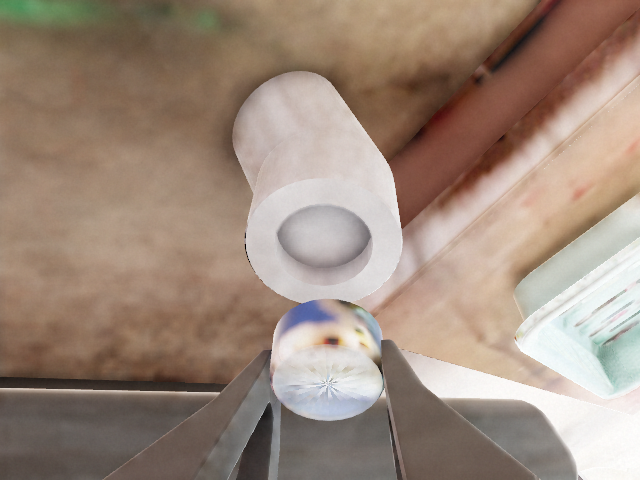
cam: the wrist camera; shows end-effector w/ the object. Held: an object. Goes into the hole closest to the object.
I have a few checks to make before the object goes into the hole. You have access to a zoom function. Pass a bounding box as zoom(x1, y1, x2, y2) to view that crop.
zoom(230, 110, 560, 440)
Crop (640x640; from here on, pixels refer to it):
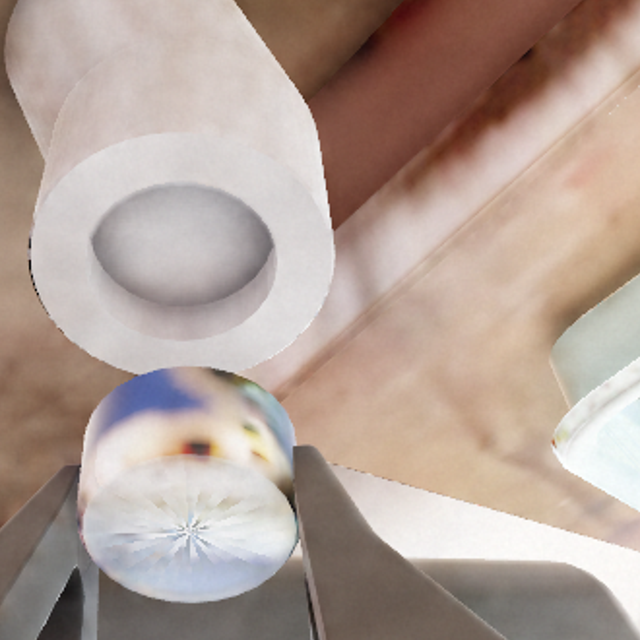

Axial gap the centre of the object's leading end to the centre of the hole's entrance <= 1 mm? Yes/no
No

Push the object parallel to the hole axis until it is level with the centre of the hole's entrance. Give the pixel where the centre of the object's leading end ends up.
[193, 306]

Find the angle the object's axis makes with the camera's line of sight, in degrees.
44°

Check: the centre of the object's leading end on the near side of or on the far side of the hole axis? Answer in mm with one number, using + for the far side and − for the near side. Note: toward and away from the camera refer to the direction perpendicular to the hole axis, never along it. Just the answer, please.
8

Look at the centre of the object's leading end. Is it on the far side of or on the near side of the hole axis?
Far side

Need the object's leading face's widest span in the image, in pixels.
210 px

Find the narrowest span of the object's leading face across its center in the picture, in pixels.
153 px

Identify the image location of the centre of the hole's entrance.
[180, 265]

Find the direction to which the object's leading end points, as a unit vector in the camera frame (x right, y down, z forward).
[0.02, -0.56, 0.83]

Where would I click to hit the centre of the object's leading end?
[190, 447]

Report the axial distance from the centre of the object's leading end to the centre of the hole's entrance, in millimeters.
33 mm

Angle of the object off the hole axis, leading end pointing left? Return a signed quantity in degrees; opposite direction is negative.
0

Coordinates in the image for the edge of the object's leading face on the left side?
[84, 443]

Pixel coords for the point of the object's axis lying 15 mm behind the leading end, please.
[188, 527]

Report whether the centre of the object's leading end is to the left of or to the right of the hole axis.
Right

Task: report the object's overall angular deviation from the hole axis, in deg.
0°
